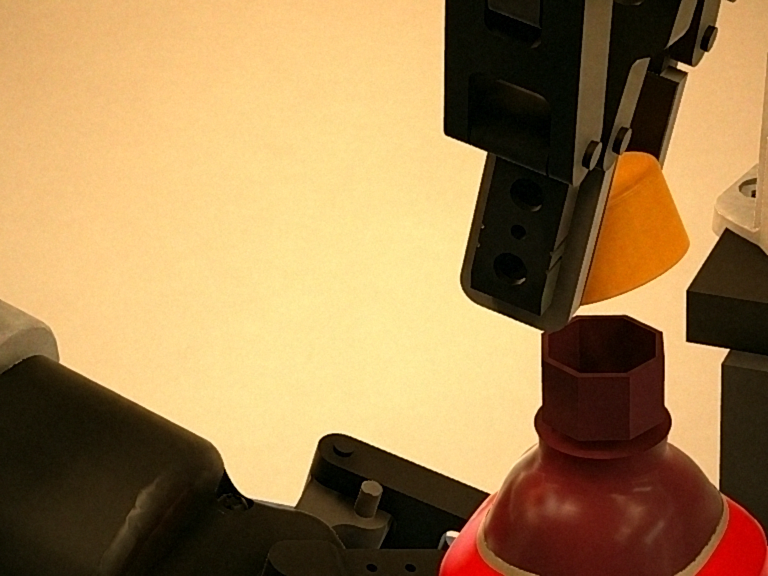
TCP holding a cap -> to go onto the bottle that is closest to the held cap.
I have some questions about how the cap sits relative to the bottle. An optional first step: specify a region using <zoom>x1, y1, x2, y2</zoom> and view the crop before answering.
<zoom>440, 160, 740, 460</zoom>
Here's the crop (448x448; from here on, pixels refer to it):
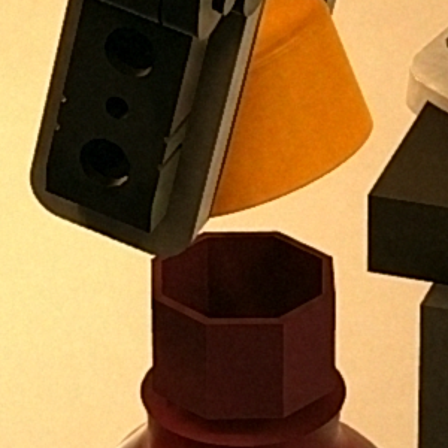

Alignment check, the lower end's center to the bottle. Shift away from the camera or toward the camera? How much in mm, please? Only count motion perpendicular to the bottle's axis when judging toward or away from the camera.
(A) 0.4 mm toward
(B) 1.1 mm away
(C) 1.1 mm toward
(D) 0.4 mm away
B

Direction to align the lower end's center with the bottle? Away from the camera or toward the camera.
Away

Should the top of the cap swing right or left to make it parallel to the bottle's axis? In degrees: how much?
Right, 20 deg

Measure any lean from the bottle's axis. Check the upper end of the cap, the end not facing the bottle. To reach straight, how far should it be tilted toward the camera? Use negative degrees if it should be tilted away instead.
9°

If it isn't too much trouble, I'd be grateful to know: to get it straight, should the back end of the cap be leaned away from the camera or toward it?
Toward

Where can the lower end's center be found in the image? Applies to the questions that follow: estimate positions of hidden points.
(259, 164)

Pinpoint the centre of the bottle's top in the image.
(242, 276)

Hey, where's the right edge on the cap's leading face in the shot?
(374, 125)

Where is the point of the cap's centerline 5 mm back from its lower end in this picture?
(245, 129)

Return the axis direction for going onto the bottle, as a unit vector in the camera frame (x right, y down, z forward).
[0.04, 0.87, 0.49]

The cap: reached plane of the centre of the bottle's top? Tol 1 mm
No

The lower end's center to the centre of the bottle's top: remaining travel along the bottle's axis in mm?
16.9 mm

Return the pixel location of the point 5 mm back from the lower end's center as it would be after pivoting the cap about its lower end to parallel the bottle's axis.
(259, 129)

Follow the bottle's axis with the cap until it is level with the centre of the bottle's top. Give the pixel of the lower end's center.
(260, 281)
